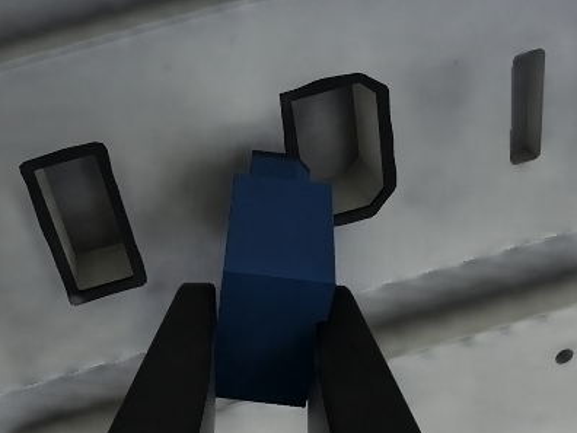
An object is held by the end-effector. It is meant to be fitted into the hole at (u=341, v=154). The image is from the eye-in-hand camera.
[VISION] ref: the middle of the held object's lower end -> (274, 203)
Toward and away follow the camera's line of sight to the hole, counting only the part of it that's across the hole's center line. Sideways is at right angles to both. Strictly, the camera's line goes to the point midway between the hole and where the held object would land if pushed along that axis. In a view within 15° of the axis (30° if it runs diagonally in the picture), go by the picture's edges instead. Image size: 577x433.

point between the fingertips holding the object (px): (257, 305)
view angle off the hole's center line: 32°
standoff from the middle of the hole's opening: 3.1 mm
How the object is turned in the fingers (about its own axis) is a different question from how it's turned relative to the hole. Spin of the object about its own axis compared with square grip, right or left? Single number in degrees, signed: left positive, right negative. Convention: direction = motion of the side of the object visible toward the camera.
-6
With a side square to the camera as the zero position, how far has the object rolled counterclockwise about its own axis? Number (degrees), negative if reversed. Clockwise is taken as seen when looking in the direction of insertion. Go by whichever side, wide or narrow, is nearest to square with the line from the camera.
-5
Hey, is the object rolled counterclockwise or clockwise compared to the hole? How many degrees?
clockwise, 16°
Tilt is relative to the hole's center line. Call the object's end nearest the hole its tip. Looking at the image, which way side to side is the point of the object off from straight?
Right
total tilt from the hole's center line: 18°
